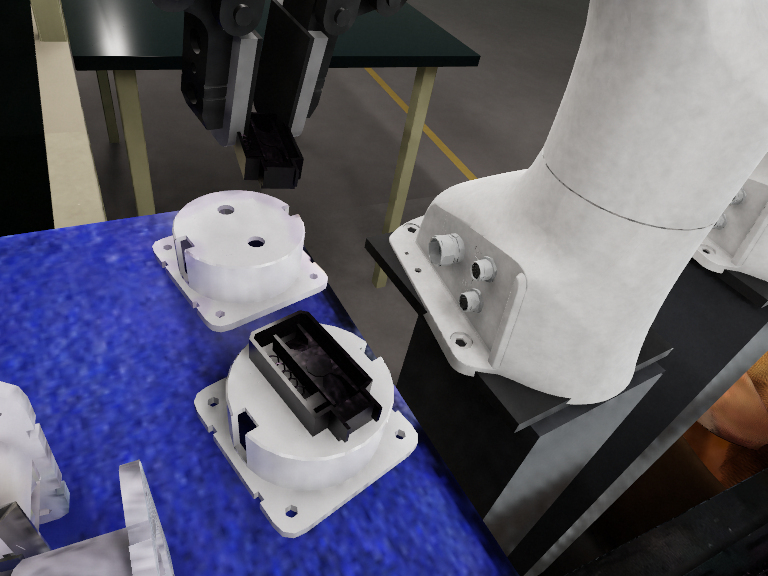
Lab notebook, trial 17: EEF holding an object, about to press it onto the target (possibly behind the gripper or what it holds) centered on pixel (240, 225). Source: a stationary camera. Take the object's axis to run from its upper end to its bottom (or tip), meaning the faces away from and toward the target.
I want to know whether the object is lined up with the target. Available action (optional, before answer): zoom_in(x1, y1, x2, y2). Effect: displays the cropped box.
zoom_in(90, 20, 420, 350)
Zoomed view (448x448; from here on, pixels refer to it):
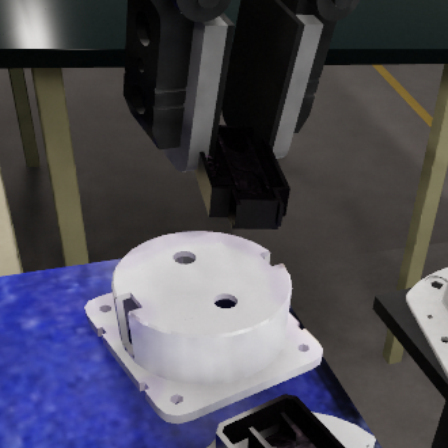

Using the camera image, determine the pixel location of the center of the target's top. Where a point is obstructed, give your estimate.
[204, 278]

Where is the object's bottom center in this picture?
[237, 188]

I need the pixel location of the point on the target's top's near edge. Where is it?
[202, 336]

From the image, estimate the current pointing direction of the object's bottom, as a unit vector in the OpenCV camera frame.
[-0.25, 0.72, 0.65]

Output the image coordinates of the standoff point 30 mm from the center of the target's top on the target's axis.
[203, 164]

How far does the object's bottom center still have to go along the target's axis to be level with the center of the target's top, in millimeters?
18.0 mm

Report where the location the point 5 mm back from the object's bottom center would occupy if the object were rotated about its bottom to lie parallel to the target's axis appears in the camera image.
[237, 169]

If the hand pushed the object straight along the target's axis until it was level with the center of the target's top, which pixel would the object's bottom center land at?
[235, 251]

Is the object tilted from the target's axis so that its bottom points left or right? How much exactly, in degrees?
left, 4 degrees

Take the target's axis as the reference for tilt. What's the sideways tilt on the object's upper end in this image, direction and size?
Right, 4°

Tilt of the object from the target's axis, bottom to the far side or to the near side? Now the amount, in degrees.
0 degrees

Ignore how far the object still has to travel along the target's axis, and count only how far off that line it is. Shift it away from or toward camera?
Toward

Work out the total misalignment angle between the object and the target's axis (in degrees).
4 degrees
